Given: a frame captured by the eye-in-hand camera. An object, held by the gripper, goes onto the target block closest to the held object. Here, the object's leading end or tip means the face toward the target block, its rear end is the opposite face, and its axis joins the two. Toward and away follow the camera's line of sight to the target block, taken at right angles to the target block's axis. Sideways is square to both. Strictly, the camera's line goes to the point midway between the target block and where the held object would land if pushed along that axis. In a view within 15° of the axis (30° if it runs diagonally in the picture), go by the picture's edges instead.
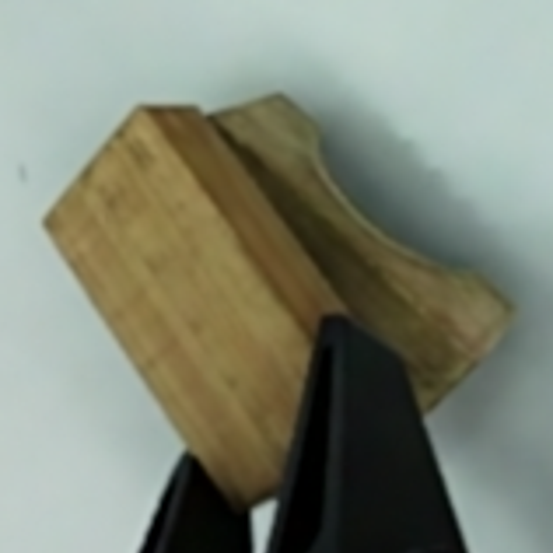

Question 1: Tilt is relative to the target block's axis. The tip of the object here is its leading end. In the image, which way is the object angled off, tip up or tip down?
Tip down
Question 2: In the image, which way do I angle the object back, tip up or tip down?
Tip up
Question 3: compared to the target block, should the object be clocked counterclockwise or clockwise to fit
counterclockwise
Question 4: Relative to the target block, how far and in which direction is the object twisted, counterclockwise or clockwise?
It's twisted 6.8° clockwise.
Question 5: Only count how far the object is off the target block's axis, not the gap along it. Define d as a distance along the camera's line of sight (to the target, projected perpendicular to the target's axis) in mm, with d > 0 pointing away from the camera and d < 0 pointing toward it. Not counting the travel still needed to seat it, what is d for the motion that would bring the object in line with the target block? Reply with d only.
-4
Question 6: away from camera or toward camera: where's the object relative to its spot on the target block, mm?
away from camera, 4 mm
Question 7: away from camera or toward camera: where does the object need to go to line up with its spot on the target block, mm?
toward camera, 4 mm
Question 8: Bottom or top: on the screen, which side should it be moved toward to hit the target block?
bottom
